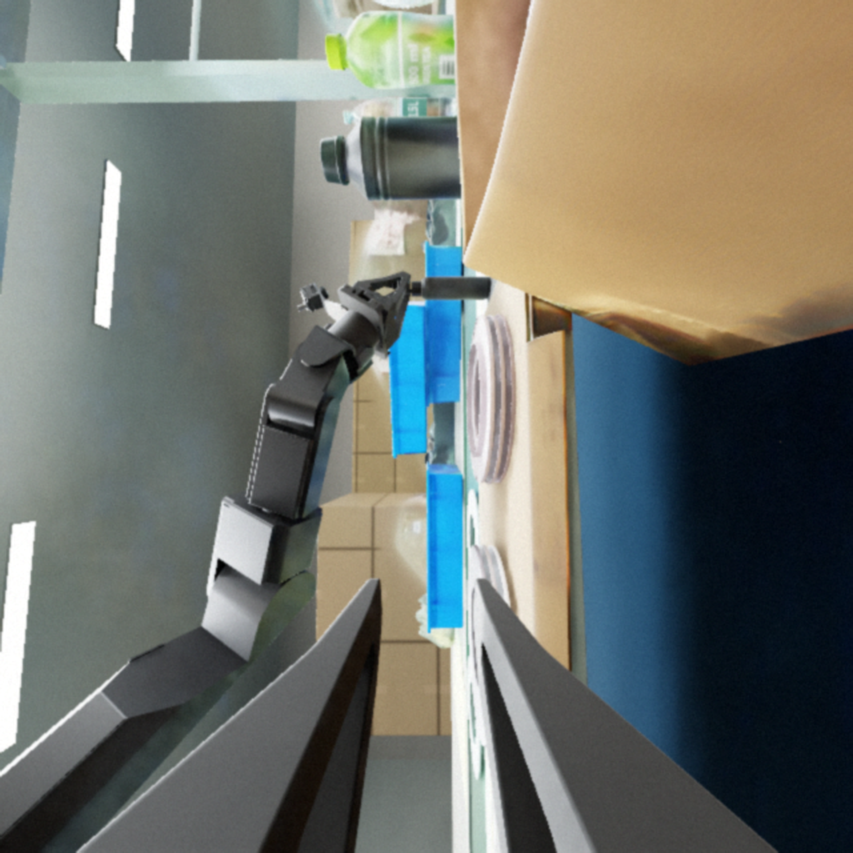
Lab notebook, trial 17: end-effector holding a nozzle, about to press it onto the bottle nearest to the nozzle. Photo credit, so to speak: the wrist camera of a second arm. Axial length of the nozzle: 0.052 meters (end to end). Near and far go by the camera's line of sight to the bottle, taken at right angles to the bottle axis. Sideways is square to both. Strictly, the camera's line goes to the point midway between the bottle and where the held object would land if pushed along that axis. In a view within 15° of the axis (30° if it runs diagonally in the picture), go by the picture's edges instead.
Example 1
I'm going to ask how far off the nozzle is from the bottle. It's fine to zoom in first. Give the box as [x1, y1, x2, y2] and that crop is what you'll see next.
[330, 220, 470, 360]
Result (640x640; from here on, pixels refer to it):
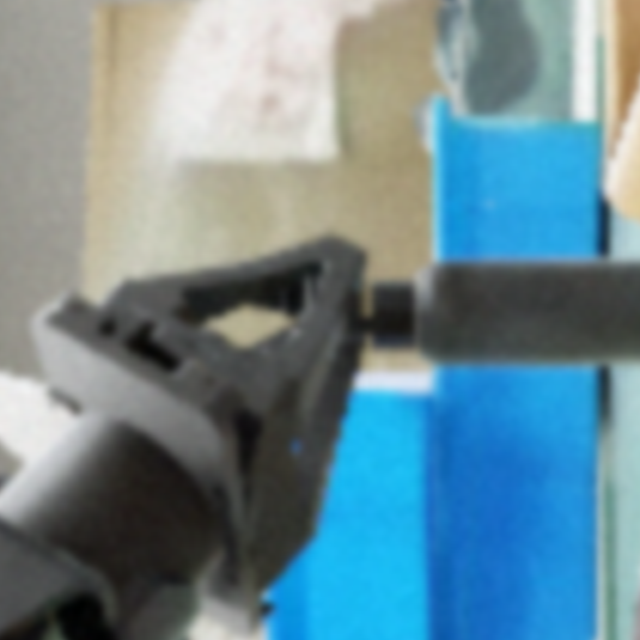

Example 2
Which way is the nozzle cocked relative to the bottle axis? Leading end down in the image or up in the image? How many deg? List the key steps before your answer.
Leading end at (363, 294)
20 mm back along its center line: (299, 294)
If it were straight, that would be at (299, 294)
The difference has a component of 0.0 px up in the image
At about 3.42 px/mm, that's 0.0 / 3.42 = 0.0 mm
Its rear end leans asin(0.0 / 20) = 0° that way
Answer: 0°

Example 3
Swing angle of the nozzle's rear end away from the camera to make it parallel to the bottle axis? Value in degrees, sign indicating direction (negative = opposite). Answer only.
+1

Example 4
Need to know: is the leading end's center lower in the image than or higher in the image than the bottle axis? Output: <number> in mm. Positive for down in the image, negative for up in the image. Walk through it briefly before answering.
Leading end at (363, 294), bottle at (370, 315)
Gap along the axis ≈ 2.2 mm
Pushed straight on, it lands at (370, 294)
Its miss has a component of 21.4 px up in the image
Scale that way ≈ 3.41 px/mm
Offset = 21.4 / 3.41 = 6.3 mm
Answer: -6.3

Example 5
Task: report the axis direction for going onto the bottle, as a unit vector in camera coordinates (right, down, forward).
[1.00, -0.01, -0.01]
